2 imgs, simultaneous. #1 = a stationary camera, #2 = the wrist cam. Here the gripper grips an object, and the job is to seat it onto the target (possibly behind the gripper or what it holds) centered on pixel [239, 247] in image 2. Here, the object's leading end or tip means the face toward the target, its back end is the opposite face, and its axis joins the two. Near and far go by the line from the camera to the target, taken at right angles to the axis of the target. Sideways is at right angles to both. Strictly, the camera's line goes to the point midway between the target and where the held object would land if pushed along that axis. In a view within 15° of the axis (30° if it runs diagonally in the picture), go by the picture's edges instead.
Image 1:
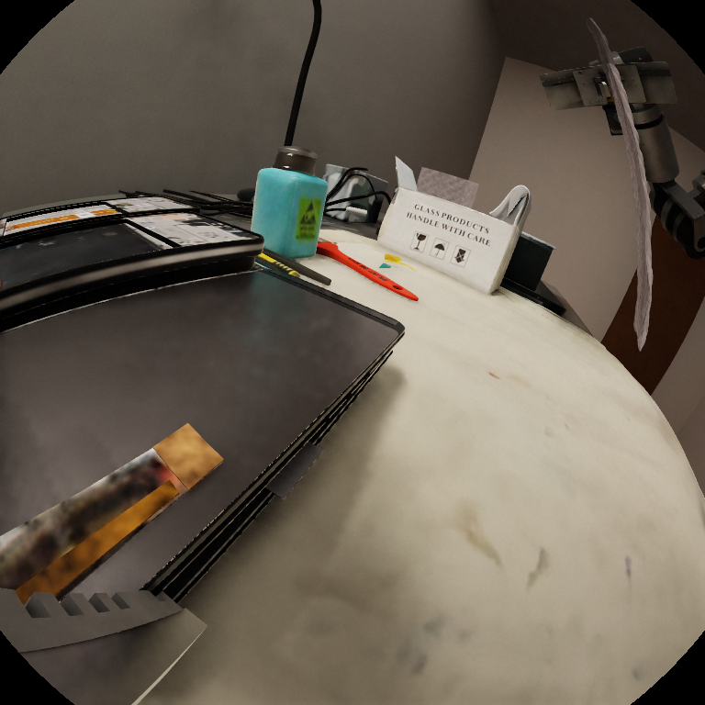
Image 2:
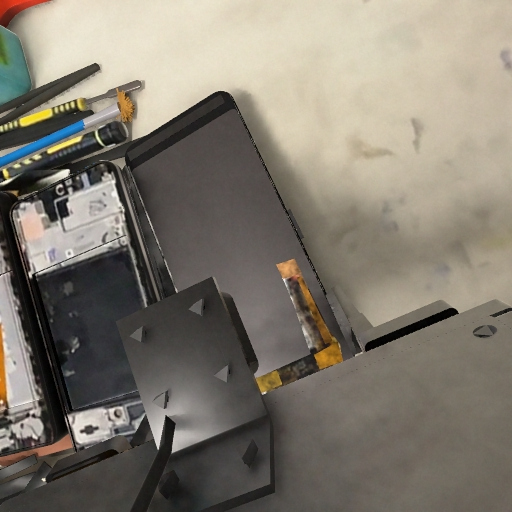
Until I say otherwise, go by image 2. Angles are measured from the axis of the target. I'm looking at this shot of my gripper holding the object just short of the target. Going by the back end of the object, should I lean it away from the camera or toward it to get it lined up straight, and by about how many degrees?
Toward the camera, 2°

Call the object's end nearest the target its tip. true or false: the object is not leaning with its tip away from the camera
true

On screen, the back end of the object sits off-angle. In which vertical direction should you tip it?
Down

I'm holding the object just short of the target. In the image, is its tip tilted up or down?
Down

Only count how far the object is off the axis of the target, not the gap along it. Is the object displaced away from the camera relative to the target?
Yes
